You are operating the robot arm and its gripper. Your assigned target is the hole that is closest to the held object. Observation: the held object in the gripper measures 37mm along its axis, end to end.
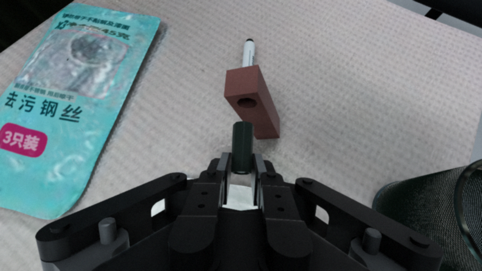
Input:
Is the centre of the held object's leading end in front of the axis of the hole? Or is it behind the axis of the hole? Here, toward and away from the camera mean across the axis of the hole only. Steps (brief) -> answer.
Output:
Leading end at x=243, y=125, hole at x=247, y=103
Gap along the axis ≈ 23.3 mm
Pushed straight in, it lands at x=245, y=99
Its miss has a component of 4.1 px toward the viewer
Scale that way ≈ 0.63 px/mm
Offset = 4.1 / 0.63 = 6.5 mm
So: In front

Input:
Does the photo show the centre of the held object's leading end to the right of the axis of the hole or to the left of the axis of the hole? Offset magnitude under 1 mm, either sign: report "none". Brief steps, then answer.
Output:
Leading end at x=243, y=125, hole at x=247, y=103
Gap along the axis ≈ 23.3 mm
Pushed straight in, it lands at x=245, y=99
Its miss has a component of 2.2 px to the left
Scale that way ≈ 1.22 px/mm
Offset = 2.2 / 1.22 = 1.8 mm
So: Left
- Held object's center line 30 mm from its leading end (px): x=241, y=163
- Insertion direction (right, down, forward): [0.06, -0.93, 0.37]
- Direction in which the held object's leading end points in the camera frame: [0.05, -0.93, 0.37]
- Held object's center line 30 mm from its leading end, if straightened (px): x=241, y=163
